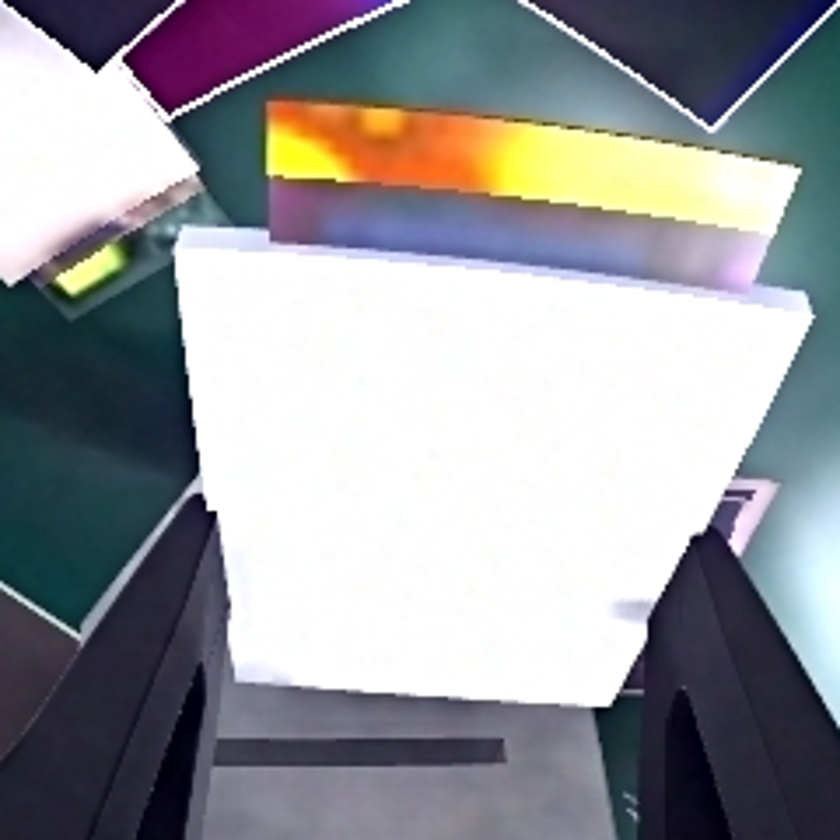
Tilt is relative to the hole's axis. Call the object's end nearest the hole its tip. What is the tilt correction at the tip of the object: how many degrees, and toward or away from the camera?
6° toward the camera
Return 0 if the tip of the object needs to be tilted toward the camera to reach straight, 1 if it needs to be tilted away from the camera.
0
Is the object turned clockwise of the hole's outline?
Yes.
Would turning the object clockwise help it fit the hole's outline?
No.
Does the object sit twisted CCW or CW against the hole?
It sits twisted 6° CW.
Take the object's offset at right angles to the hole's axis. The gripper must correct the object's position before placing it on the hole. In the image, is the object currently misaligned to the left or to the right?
To the right
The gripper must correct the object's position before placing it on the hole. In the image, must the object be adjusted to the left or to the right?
To the left
